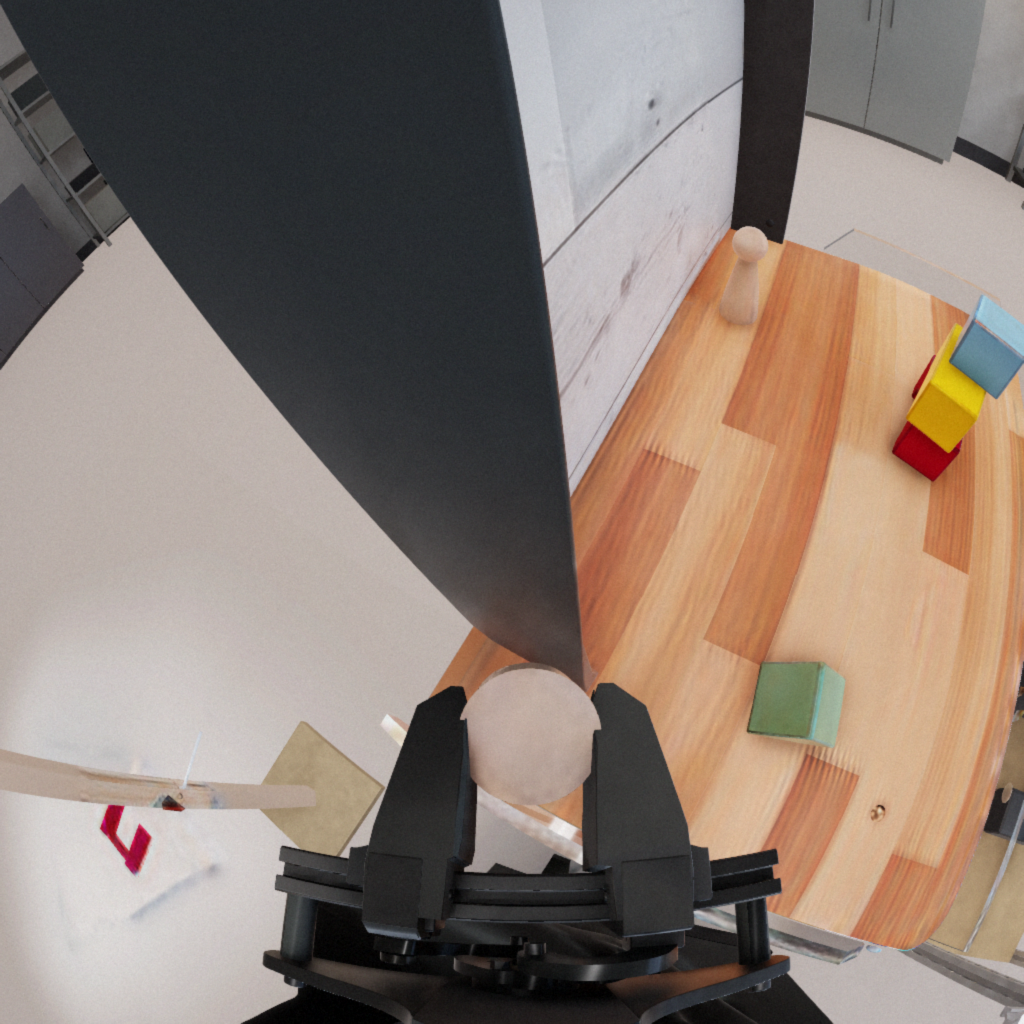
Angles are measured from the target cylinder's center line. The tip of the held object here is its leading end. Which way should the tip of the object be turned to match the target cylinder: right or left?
Right

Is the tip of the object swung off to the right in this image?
No.

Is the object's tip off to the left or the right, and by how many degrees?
The left, 8°

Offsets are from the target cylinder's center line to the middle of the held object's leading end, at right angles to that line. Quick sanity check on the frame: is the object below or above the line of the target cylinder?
Below

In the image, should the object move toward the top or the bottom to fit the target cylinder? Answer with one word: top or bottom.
top

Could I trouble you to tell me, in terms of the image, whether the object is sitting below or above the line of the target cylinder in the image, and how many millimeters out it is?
Below, 3 mm

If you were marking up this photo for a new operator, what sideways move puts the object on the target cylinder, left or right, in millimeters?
Left, 5 mm

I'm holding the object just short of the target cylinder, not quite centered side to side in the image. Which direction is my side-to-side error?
Rightward.

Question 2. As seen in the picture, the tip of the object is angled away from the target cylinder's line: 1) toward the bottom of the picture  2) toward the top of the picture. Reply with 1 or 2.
2

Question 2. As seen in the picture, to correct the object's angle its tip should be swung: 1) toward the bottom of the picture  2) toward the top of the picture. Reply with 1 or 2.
1

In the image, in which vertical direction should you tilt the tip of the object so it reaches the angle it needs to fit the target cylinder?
Down
